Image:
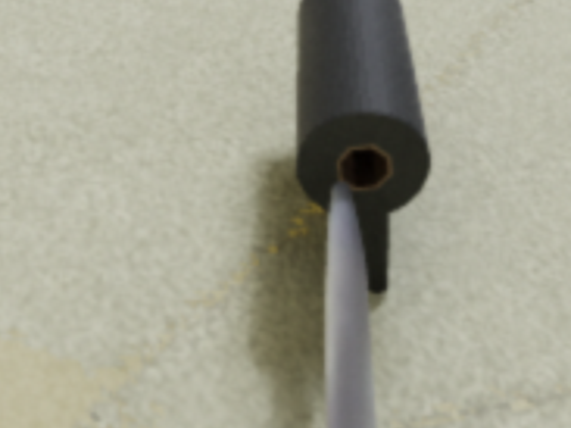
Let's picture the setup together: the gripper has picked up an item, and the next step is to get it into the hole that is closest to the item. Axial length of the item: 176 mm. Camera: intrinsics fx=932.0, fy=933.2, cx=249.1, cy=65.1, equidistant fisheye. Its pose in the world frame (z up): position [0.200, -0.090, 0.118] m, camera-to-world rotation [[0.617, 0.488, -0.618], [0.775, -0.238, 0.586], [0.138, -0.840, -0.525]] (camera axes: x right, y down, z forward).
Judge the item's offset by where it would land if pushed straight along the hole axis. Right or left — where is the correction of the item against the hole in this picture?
Right

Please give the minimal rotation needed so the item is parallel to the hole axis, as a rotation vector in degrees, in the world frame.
[0, 0, 0]

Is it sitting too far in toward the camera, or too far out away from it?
Too far out away from it

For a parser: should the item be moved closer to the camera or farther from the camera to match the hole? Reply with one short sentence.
It should be moved closer to the camera.

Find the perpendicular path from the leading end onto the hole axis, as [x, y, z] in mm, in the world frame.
[2.0, 2.3, 2.9]

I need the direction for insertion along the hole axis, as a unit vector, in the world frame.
[-0.75, 0.66, 0.00]

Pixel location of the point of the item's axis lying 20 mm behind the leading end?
[344, 276]

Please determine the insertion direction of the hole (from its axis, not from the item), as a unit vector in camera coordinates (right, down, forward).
[0.05, -0.52, 0.85]

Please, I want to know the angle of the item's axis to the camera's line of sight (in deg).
39°

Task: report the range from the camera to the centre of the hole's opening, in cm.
14.6 cm

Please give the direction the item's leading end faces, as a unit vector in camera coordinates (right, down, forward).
[0.06, -0.53, 0.85]

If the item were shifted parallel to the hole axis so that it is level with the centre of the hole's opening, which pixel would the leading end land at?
[341, 180]
